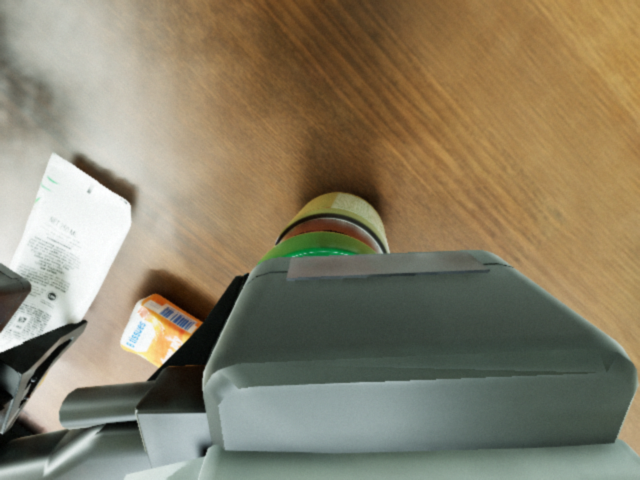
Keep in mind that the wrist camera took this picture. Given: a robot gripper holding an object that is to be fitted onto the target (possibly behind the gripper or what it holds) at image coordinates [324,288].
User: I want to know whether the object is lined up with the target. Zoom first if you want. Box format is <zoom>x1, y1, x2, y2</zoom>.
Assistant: <zoom>220, 170, 430, 380</zoom>
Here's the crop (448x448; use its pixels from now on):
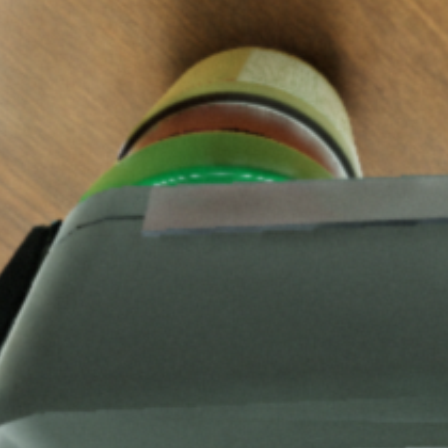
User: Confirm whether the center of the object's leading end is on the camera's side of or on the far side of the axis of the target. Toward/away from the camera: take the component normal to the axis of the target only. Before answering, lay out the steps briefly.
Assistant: Leading end at (216, 280), target at (222, 253)
Gap along the axis ≈ 9.6 mm
Pushed straight on, it lands at (222, 258)
Its miss has a component of 4.9 px away from the camera
Scale that way ≈ 3.94 px/mm
Offset = 4.9 / 3.94 = 1.2 mm
Final answer: Far side
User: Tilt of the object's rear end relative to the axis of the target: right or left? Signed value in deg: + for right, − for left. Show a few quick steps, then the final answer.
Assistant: Leading end at (216, 280)
10 mm back along its center line: (217, 306)
If it were straight, that would be at (208, 305)
The difference has a component of 8.2 px right
At about 5.09 px/mm, that's 8.2 / 5.09 = 1.6 mm
Its rear end leans asin(1.6 / 10) = 9° that way, so its leading end points left
Final answer: 9
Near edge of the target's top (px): (255, 131)
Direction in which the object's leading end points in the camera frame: [-0.02, -0.34, 0.94]
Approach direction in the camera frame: [0.14, -0.33, 0.93]
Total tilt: 10°
